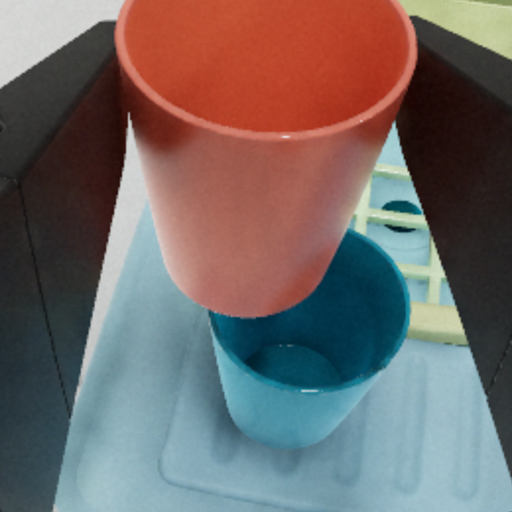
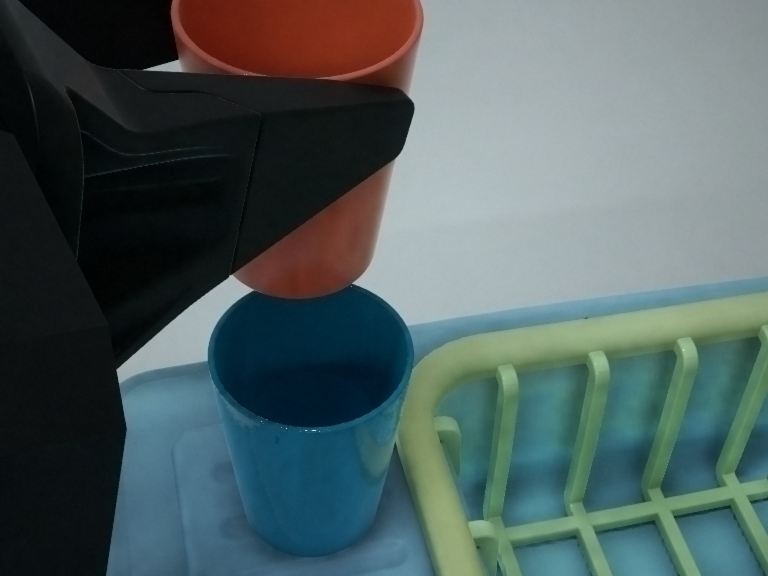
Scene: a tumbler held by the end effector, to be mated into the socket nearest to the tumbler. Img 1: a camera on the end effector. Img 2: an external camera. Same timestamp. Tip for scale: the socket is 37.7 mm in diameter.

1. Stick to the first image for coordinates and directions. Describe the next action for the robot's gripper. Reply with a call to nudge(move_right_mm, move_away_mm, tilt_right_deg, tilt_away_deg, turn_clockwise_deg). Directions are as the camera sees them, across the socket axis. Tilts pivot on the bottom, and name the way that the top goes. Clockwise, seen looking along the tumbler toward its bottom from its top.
nudge(13.7, -0.7, -1, -1, 0)
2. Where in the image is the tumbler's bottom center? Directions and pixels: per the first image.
[246, 247]
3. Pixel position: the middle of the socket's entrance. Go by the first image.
[310, 300]
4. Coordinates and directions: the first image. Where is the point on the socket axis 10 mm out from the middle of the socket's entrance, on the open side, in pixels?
[316, 275]
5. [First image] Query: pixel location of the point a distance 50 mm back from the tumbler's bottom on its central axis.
[266, 43]
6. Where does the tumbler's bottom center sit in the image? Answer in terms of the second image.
[297, 244]
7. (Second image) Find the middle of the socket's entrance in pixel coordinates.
[311, 349]
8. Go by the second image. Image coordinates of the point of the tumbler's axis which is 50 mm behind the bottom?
[298, 24]
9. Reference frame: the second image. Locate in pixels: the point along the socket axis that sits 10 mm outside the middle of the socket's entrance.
[311, 314]
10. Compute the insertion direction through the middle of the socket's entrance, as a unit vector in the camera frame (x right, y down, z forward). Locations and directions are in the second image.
[-0.04, 0.70, 0.71]
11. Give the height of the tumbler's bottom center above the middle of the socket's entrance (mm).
16 mm
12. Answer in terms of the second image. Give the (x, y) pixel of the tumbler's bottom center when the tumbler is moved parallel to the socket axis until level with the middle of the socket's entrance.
[298, 300]
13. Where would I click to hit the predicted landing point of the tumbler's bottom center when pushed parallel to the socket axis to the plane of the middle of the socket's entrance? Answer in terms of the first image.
[242, 289]
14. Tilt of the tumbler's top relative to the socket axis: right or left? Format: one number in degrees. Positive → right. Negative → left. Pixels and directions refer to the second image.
1
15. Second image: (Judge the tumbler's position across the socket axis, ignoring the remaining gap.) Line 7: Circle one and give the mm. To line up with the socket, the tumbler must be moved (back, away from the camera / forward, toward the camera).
Forward, toward the camera, 14 mm
